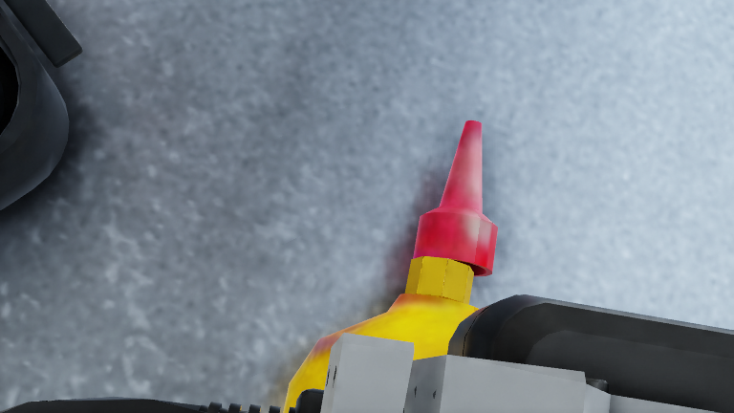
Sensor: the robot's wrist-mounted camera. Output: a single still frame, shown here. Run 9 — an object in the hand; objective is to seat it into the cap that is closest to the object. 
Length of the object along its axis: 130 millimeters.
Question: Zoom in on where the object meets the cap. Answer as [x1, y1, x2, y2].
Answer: [350, 200, 560, 410]
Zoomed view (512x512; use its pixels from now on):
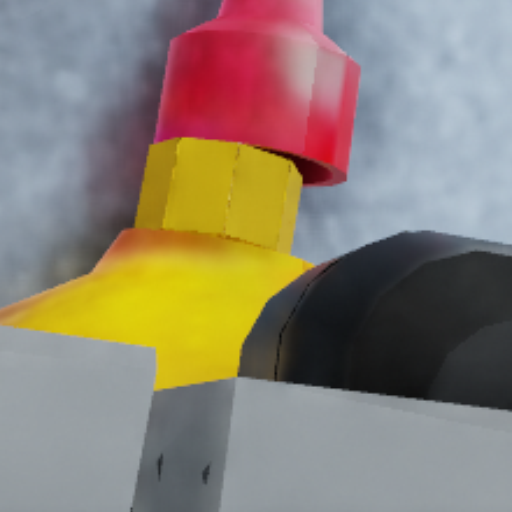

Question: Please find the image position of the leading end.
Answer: (226, 161)

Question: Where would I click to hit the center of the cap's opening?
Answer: (250, 162)

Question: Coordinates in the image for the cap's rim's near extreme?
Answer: (254, 145)

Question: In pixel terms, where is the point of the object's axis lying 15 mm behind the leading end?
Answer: (200, 310)

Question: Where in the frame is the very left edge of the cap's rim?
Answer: (168, 147)

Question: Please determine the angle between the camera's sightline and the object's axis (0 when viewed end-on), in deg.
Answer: 75.0

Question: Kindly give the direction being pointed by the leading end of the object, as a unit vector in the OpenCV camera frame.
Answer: [0.19, -0.93, 0.31]

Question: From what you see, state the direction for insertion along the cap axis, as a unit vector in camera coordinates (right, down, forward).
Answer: [0.19, -0.95, 0.25]

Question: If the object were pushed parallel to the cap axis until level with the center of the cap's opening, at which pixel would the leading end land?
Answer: (228, 146)

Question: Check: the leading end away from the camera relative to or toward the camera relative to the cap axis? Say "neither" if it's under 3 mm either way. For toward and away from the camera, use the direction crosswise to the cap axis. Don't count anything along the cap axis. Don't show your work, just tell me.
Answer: toward

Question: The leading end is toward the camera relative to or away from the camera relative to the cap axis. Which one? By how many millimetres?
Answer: 6.0 mm toward

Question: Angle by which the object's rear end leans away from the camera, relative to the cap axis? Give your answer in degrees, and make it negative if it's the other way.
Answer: -3.6

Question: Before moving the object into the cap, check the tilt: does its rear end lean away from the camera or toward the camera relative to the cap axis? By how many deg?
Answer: 3.6° toward
